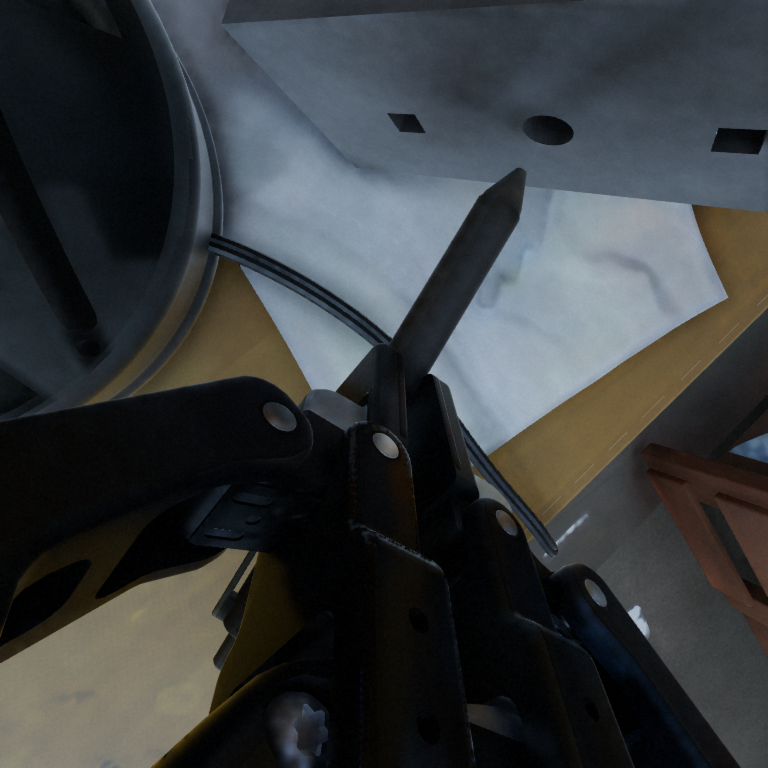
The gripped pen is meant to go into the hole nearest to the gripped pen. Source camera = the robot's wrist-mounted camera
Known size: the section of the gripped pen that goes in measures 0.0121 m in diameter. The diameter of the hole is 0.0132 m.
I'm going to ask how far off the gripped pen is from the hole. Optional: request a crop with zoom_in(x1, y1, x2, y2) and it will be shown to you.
zoom_in(390, 50, 740, 400)
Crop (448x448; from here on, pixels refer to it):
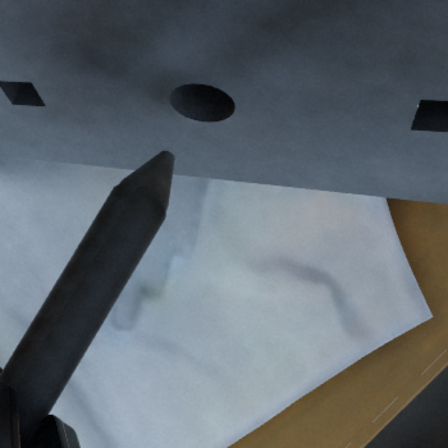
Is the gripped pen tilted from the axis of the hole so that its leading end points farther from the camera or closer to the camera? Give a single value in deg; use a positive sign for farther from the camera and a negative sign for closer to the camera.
8.0
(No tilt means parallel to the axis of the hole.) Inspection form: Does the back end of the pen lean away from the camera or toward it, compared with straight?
The back end leans 8.0° toward the camera.
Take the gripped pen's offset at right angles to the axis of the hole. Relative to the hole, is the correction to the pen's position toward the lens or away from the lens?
Away from the lens
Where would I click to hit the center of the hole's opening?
(201, 103)
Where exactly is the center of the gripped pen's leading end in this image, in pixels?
(168, 154)
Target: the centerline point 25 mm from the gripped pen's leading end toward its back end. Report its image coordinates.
(106, 257)
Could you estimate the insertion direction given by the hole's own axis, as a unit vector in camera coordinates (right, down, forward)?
[0.31, -0.95, -0.02]
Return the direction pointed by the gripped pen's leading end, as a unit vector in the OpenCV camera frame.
[0.52, -0.85, 0.08]
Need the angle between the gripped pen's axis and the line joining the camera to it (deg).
57.7
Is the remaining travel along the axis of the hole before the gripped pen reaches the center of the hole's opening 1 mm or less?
no
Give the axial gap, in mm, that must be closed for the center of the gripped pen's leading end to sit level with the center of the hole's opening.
12.2 mm
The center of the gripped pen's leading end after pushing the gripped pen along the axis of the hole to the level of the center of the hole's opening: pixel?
(188, 96)
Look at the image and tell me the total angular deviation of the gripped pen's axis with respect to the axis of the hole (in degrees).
14.3
